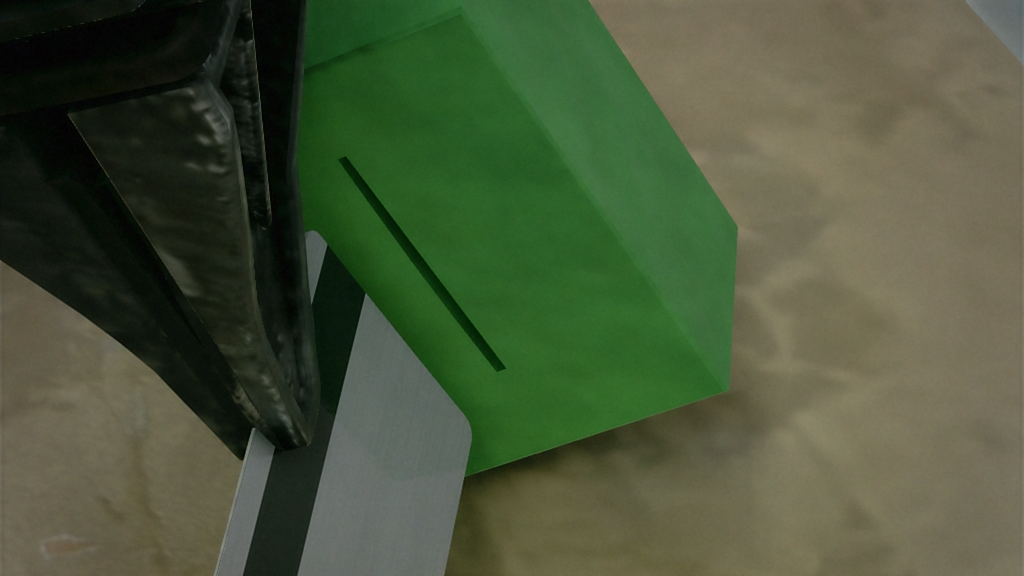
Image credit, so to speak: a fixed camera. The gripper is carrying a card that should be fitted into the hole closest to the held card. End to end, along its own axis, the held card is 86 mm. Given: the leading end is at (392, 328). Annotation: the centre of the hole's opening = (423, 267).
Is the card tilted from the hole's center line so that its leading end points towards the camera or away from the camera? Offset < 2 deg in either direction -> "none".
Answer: Towards

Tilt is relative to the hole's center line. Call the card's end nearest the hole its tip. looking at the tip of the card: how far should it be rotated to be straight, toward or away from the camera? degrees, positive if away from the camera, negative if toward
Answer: +3°
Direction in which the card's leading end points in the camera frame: [0.14, -0.71, 0.69]
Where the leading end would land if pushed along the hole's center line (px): (404, 264)
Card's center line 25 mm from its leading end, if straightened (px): (373, 434)
